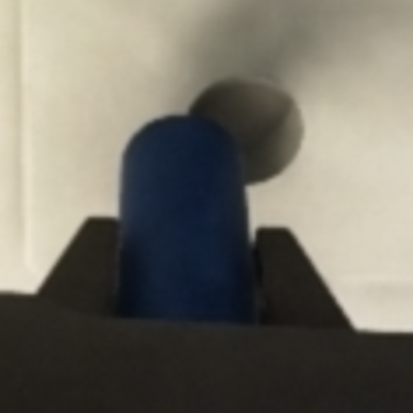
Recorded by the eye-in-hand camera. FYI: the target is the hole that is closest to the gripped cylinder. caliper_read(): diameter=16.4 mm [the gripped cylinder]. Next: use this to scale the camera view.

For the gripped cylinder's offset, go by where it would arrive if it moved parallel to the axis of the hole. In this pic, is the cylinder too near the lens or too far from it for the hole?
Too near
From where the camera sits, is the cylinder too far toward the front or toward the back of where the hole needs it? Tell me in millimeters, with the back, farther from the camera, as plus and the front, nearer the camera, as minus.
-1 mm
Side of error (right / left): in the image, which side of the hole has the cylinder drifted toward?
Left
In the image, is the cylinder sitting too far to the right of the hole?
No
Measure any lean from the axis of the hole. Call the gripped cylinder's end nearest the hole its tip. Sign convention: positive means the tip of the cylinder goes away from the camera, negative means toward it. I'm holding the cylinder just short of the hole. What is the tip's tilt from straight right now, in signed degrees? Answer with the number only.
-6
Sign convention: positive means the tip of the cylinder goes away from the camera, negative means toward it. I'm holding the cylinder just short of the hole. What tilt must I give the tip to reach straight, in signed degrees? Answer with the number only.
6
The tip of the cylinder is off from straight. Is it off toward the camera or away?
toward
